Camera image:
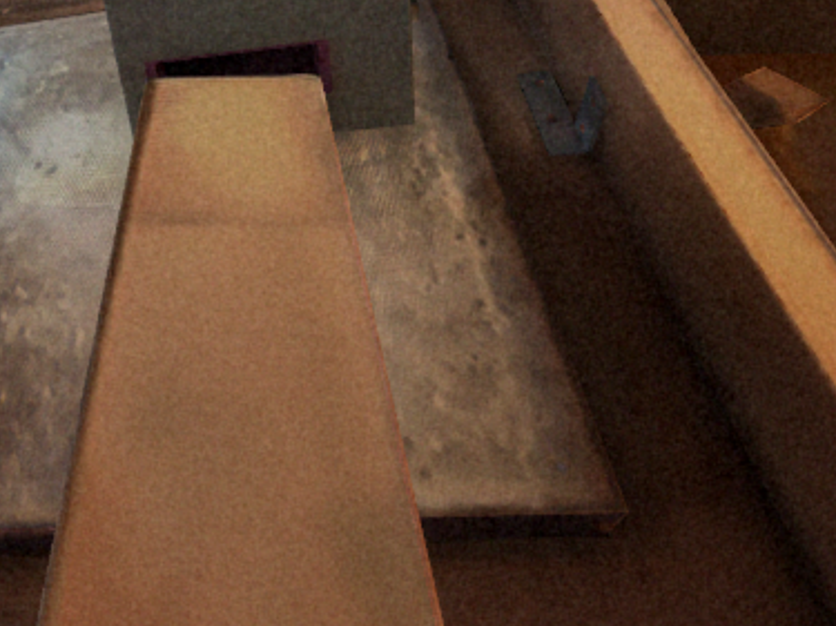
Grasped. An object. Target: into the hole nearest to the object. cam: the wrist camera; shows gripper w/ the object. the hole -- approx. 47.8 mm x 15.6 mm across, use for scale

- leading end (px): (232, 97)
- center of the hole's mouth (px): (238, 77)
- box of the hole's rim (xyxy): [154, 43, 322, 109]
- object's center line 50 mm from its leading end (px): (235, 211)
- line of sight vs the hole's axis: 27°
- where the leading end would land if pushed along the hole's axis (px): (231, 72)
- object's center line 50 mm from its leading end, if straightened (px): (236, 210)
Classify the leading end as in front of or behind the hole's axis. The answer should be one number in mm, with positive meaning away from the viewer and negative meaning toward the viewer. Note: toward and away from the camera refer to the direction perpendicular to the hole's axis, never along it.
-1.6
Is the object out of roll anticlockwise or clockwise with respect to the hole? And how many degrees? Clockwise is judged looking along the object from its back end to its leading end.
clockwise, 6°
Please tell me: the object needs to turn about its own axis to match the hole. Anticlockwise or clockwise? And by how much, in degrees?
anticlockwise, 6°
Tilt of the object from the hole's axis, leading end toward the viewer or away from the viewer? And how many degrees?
toward, 1°
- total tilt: 1°
